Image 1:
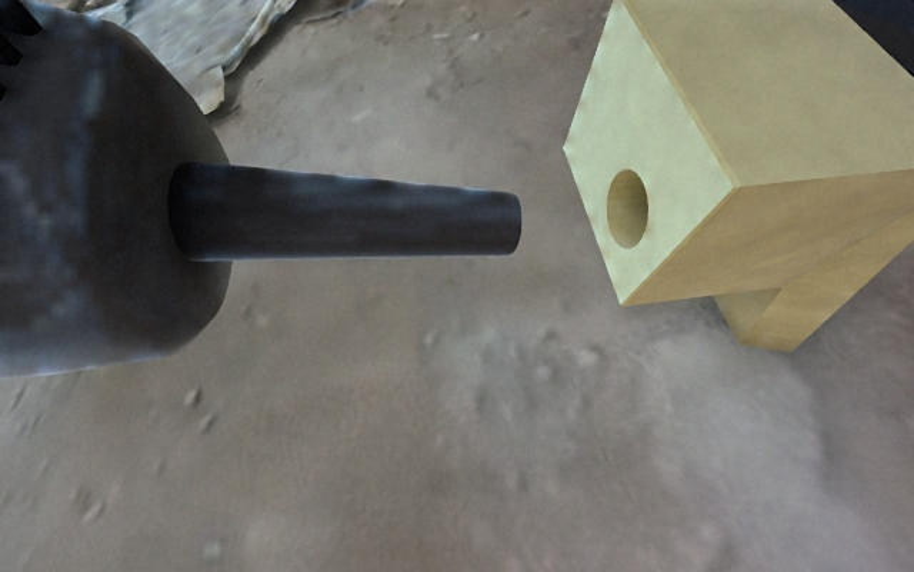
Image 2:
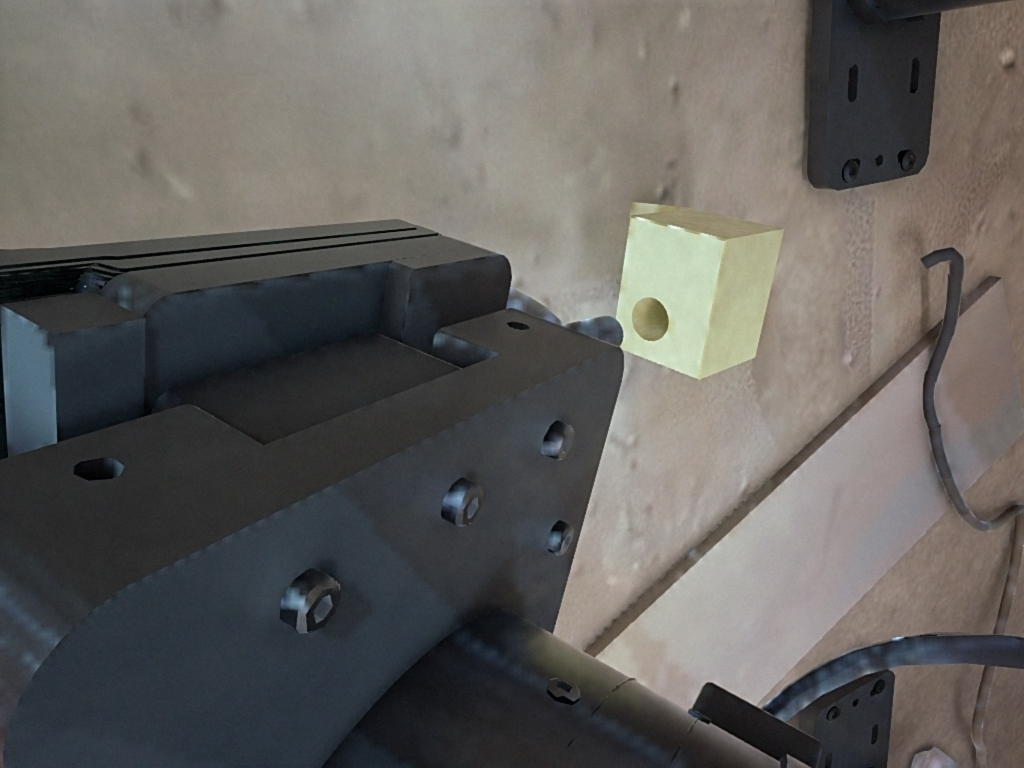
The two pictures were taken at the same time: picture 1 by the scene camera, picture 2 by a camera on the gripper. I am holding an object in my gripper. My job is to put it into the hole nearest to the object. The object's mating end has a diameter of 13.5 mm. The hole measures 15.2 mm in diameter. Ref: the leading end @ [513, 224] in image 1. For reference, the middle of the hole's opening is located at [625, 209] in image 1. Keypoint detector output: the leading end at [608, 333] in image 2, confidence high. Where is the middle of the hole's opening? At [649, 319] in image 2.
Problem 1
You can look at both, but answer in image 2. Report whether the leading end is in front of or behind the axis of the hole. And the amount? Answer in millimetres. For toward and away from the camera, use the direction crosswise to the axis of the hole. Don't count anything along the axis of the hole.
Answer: behind, 0.3 mm

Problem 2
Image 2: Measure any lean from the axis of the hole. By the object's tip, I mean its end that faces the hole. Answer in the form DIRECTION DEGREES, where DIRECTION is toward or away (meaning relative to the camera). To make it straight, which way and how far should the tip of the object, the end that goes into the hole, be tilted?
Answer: toward 9.3

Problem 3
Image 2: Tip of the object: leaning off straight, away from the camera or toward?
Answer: Away

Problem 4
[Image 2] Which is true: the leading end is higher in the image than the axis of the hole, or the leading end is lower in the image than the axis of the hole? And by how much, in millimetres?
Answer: lower, 0.7 mm

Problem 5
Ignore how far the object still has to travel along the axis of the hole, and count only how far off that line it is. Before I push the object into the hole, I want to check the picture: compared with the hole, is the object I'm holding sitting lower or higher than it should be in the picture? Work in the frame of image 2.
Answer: lower

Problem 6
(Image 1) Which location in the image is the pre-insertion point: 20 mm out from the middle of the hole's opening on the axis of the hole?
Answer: [524, 220]

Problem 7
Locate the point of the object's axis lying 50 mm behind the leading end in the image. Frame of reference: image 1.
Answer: [222, 213]

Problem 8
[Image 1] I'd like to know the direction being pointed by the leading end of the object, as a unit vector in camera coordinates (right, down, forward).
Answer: [0.98, 0.01, 0.18]

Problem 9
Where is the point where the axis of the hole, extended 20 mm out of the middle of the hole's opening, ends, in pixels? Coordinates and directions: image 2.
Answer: [613, 329]

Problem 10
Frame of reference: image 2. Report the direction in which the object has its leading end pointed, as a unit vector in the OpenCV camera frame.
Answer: [0.59, -0.22, 0.78]

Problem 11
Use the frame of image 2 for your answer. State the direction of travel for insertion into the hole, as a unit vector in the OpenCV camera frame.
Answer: [0.71, -0.22, 0.67]

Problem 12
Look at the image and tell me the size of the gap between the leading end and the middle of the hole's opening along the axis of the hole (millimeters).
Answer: 22.4 mm

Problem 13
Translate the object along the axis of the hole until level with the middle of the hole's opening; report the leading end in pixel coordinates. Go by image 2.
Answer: [649, 321]

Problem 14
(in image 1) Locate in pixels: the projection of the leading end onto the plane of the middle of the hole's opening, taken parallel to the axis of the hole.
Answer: [626, 212]
